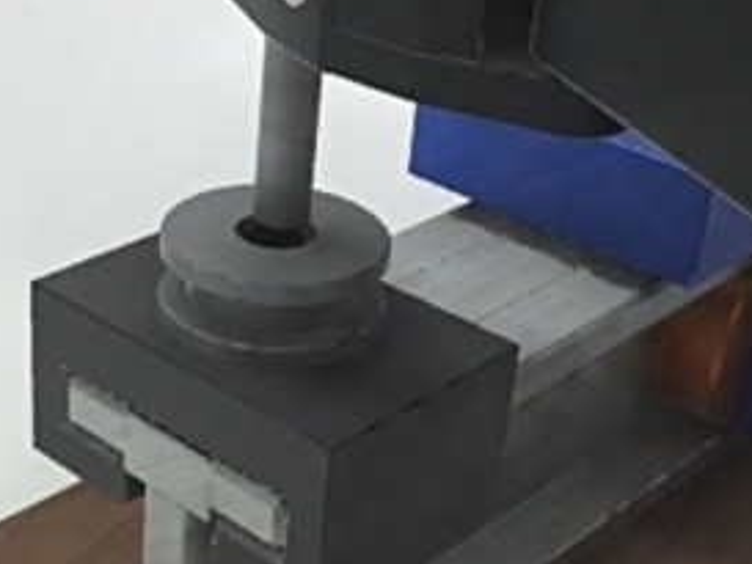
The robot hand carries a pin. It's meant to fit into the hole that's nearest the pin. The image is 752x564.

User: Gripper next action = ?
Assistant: It's lined up and straight, so slide it straight in.
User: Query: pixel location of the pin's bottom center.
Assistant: (280, 222)
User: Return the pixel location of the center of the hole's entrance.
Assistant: (276, 230)
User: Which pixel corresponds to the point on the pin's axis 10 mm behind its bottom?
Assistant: (287, 132)
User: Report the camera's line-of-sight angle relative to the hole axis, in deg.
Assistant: 64.2°
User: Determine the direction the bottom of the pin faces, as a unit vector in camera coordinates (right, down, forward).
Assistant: [-0.06, 0.87, 0.49]
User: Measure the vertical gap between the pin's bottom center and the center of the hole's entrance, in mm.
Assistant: 1.0 mm
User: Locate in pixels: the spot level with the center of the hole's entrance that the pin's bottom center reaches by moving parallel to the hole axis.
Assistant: (280, 232)
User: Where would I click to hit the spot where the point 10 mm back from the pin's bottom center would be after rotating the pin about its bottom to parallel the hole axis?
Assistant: (287, 132)
